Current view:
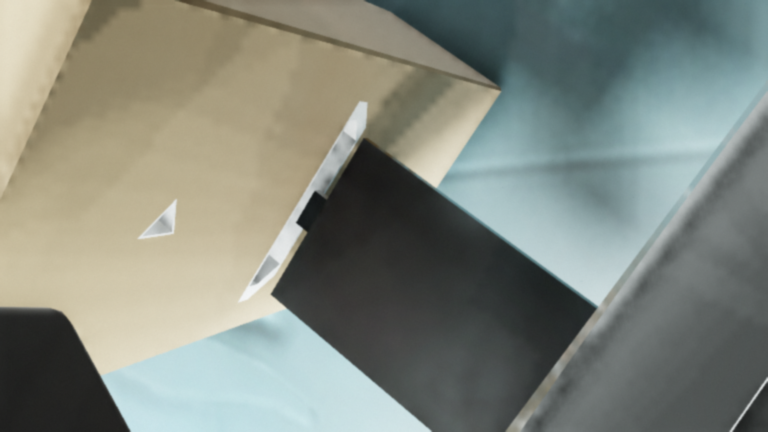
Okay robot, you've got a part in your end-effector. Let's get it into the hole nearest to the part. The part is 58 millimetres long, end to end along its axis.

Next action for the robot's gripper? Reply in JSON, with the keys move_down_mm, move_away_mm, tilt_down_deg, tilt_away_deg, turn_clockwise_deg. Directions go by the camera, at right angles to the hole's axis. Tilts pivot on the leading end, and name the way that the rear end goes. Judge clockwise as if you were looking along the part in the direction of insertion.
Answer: {"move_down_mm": -0.1, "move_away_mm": 0.0, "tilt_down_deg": 1, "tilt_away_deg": 0, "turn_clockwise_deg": 0}
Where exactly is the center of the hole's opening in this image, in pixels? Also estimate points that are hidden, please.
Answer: (307, 205)
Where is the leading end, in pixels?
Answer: (307, 206)
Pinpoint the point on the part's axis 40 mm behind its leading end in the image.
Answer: (522, 375)
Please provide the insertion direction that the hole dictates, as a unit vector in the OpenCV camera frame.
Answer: [-0.75, -0.60, 0.28]
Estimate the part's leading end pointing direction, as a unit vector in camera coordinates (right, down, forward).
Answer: [-0.76, -0.58, 0.28]
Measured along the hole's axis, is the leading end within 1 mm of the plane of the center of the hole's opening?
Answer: yes
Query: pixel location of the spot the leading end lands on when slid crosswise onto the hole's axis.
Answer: (308, 205)
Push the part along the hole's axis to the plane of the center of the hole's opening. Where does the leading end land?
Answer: (307, 205)
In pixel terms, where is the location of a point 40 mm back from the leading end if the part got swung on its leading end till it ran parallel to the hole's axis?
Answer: (519, 379)
